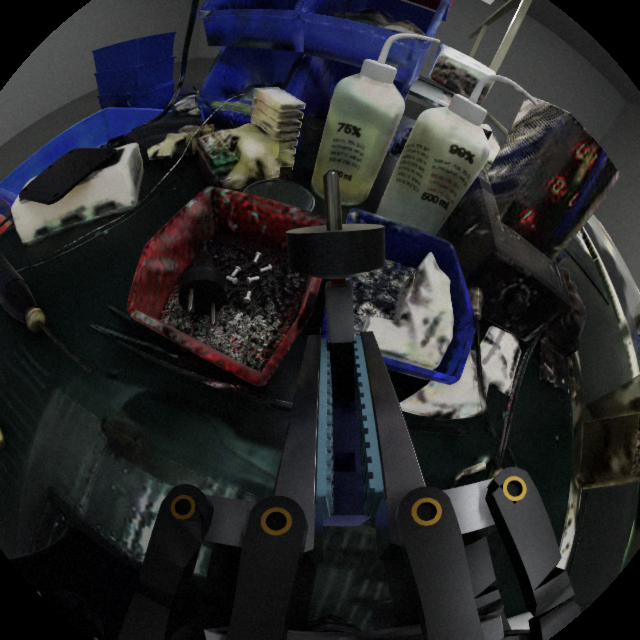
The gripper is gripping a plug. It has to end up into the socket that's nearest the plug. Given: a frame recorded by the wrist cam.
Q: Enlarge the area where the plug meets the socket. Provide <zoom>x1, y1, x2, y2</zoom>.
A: <zoom>300, 320, 420, 440</zoom>
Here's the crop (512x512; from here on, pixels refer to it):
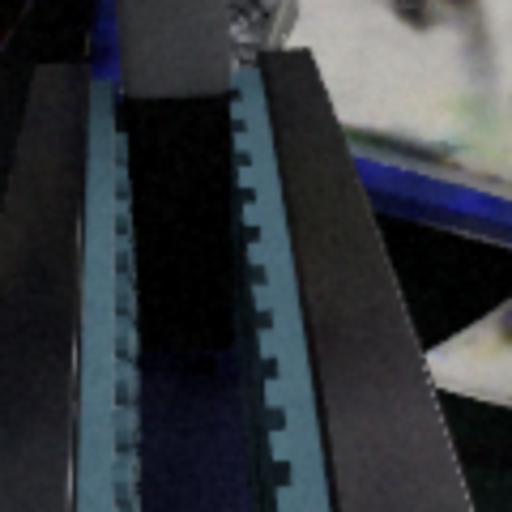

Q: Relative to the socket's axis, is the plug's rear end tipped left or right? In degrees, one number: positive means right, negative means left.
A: -12

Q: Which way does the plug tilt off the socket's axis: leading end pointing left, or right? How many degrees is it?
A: right, 12 degrees

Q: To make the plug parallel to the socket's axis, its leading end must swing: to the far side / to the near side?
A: far side

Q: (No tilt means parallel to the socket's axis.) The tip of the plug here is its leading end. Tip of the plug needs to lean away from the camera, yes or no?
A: Yes

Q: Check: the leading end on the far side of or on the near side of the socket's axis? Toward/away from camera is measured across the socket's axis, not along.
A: near side

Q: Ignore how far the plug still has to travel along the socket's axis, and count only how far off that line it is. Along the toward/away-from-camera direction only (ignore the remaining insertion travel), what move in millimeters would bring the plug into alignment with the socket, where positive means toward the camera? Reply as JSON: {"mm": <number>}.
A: {"mm": -2}
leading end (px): (186, 326)
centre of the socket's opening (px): (183, 328)
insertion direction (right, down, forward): [-0.07, 0.77, 0.63]
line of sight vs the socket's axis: 36 degrees
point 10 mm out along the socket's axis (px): (197, 269)
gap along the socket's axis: 4 mm
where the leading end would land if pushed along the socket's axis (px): (181, 345)
